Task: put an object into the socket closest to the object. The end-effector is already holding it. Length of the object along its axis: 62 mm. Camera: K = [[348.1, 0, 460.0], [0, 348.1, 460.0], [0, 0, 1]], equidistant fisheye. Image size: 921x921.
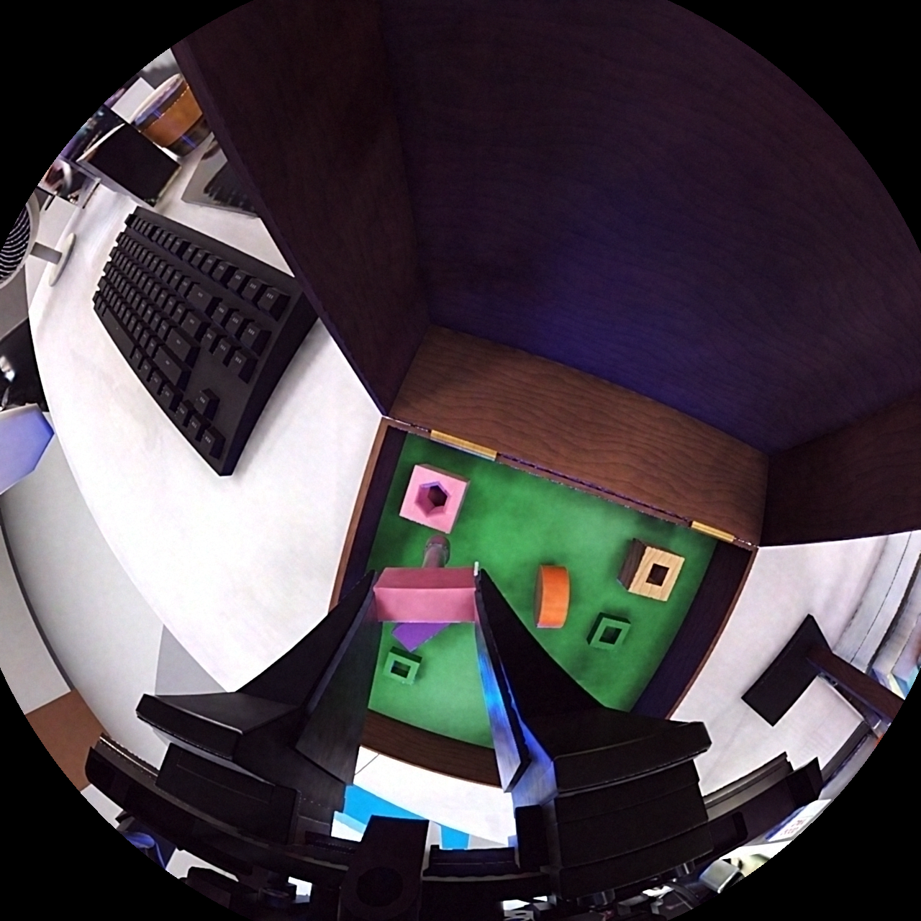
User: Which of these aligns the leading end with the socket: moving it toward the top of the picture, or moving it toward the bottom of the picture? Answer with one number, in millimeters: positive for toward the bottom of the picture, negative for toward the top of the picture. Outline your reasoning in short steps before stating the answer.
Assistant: Leading end at x=438, y=546, socket at x=432, y=499
Gap along the axis ≈ 7.4 mm
Pushed straight in, it lands at x=440, y=542
Its miss has a component of 42.5 px toward the bottom of the picture
Scale that way ≈ 2.05 px/mm
Offset = 42.5 / 2.05 = 20.7 mm
=> -20.7
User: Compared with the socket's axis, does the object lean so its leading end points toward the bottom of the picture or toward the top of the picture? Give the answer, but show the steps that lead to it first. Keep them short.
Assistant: Leading end at x=438, y=546
50 mm back along its center line: x=428, y=590
If it were straight, that would be at x=412, y=585
The difference has a component of 4.3 px toward the bottom of the picture
At about 2.82 px/mm, that's 4.3 / 2.82 = 1.5 mm
Its rear end leans asin(1.5 / 50) = 2° that way, so its leading end points toward the top of the picture
=> up
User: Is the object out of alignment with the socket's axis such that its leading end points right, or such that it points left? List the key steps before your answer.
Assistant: Leading end at x=438, y=546
50 mm back along its center line: x=428, y=590
If it were straight, that would be at x=412, y=585
The difference has a component of 15.8 px right
At about 3.03 px/mm, that's 15.8 / 3.03 = 5.2 mm
Its rear end leans asin(5.2 / 50) = 6° that way, so its leading end points left
=> left
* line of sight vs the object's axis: 17°
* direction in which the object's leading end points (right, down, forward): [0.00, -0.05, 1.00]
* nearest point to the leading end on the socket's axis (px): x=429, y=501
